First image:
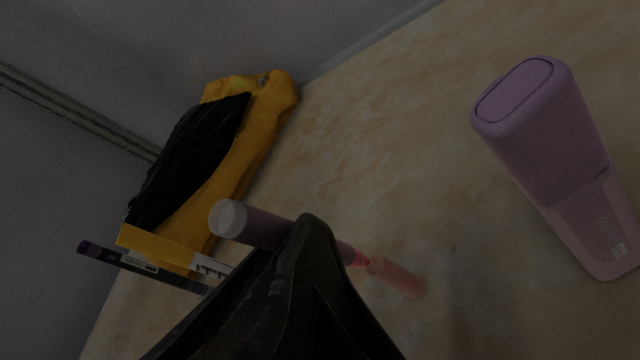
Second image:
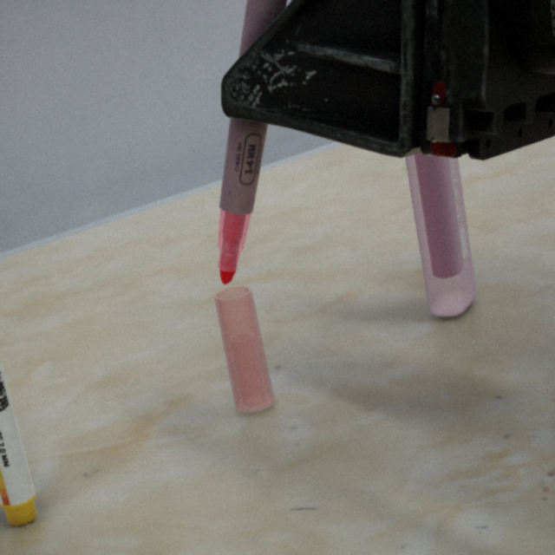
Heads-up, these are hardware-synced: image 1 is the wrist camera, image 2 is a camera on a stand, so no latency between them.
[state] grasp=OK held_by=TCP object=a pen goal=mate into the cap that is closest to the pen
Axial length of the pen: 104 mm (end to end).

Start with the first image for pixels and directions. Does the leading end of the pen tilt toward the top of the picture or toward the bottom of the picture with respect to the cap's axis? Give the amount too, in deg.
Up, 5 degrees
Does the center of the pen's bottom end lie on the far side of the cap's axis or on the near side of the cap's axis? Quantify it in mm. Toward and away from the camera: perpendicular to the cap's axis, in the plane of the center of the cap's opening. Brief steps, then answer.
The first image: leading end at [367, 262], cap at [374, 264]
The second image: leading end at [225, 284], cap at [232, 292]
Let g be the gap along the axis, d the offset away from the first image's camera, and s the offset downward in the first image
s ≈ 0.7 mm
In the first image it looks 3.8 mm out along the axis: 0.66 g + 0.75 d = 3.8
In the second image it looks 3.2 mm out along the axis: 0.95 g - 0.01 d - 0.32 s = 3.2
Solving: g = 3.6 mm, d = 1.9 mm
So: Far side, 1.9 mm
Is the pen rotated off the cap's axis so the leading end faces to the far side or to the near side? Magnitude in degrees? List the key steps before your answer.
If it were straight, the pen would be seen about 42° from end-on
It's seen about 24° from end-on
Its rear end leans 42 - 24 = 18° to the near side, so its leading end points to the far side
So: Far side, 18 degrees
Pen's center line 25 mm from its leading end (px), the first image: [345, 255]
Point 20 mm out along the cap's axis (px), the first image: [350, 251]
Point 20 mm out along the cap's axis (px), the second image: [221, 235]
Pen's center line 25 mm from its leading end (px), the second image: [235, 212]
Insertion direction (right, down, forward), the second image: [0.18, 0.93, 0.31]
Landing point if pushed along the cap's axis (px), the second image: [227, 294]
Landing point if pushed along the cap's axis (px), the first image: [371, 264]
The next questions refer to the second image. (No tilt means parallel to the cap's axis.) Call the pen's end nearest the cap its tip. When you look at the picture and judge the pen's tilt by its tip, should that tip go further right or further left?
The tip should go further right.
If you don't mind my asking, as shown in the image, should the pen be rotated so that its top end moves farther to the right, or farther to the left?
Its top end should move 18° farther to the left.
